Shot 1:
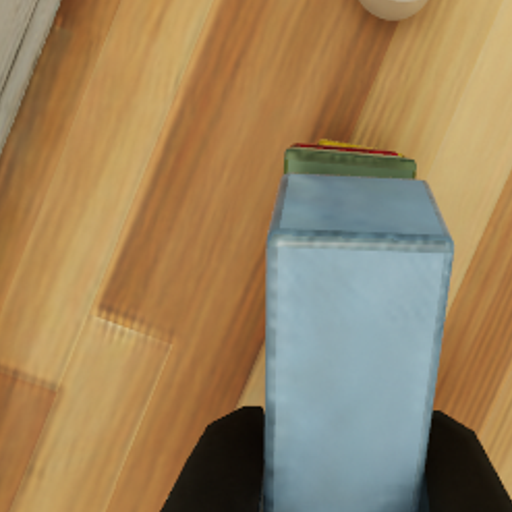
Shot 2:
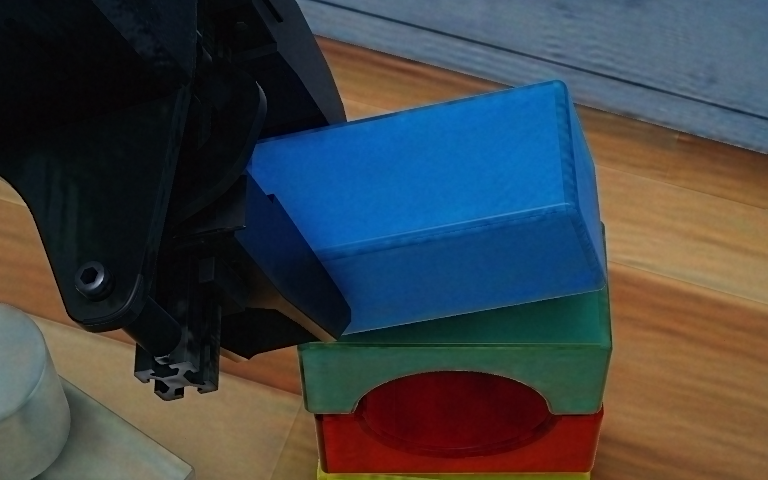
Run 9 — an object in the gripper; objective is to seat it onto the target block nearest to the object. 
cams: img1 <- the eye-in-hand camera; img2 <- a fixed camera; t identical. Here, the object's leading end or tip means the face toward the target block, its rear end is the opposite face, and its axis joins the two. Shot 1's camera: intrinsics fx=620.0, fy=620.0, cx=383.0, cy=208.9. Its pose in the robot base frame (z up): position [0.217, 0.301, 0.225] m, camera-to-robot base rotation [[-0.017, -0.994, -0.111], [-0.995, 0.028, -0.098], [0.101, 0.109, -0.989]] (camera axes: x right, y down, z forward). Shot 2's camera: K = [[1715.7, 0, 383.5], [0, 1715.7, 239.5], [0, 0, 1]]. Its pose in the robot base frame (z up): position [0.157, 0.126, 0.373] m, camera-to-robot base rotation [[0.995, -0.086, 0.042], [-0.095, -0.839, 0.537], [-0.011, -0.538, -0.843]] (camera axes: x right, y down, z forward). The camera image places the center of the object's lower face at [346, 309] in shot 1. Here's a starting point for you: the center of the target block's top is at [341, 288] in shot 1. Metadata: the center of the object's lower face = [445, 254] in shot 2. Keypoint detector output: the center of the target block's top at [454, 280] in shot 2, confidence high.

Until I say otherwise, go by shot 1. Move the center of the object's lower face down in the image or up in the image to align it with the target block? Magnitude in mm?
up, 1.9 mm

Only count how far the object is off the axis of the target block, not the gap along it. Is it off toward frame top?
No

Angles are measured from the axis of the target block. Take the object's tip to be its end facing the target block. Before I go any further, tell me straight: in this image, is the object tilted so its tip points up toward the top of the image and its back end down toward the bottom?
Yes

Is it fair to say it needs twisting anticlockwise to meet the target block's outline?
No

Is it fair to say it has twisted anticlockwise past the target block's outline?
Yes

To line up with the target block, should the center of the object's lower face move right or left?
left

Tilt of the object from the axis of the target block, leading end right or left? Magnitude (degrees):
right, 1°
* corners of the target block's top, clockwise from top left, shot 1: [283, 149], [419, 160], [395, 417], [265, 412]
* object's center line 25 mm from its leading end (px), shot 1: [349, 386]
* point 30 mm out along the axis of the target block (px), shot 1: [347, 327]
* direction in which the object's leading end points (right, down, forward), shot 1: [-0.08, -0.39, 0.92]
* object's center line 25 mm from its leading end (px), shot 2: [408, 183]
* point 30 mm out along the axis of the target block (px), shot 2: [457, 194]
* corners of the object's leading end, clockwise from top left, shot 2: [296, 220], [595, 163], [609, 292], [295, 346]
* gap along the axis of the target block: 10.9 mm
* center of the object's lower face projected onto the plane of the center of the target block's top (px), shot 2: [444, 284]
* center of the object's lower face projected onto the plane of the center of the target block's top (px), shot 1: [344, 296]

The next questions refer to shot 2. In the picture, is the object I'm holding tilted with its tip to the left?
No

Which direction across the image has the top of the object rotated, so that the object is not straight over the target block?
Left

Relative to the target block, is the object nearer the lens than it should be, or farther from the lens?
Nearer

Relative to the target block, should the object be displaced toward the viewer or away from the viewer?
Away from the viewer
